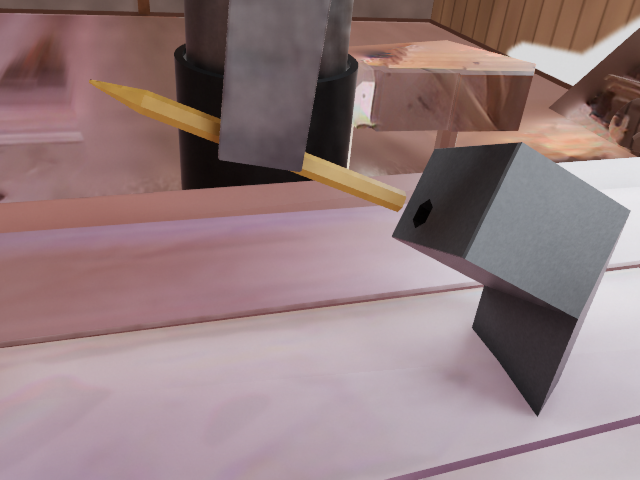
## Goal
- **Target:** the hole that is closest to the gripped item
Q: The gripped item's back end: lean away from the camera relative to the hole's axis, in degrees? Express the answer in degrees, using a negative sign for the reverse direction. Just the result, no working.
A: 3

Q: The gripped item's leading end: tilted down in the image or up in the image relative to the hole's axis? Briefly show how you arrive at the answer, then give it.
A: Leading end at [401, 201]
50 mm back along its center line: [237, 138]
If it were straight, that would be at [247, 117]
The difference has a component of 23.1 px down in the image
At about 3.75 px/mm, that's 23.1 / 3.75 = 6.2 mm
Its back end leans asin(6.2 / 50) = 7° that way, so its leading end points up in the image
Answer: up

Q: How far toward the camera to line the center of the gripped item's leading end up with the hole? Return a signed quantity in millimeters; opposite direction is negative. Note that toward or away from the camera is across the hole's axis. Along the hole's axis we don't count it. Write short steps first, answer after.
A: Leading end at [401, 201], hole at [422, 213]
Gap along the axis ≈ 7.4 mm
Pushed straight in, it lands at [421, 213]
Its miss has a component of 0.6 px away from the camera
Scale that way ≈ 1.43 px/mm
Offset = 0.6 / 1.43 = 0.4 mm
Answer: 0.4
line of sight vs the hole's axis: 65 deg
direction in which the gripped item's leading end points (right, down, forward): [0.92, 0.33, 0.21]
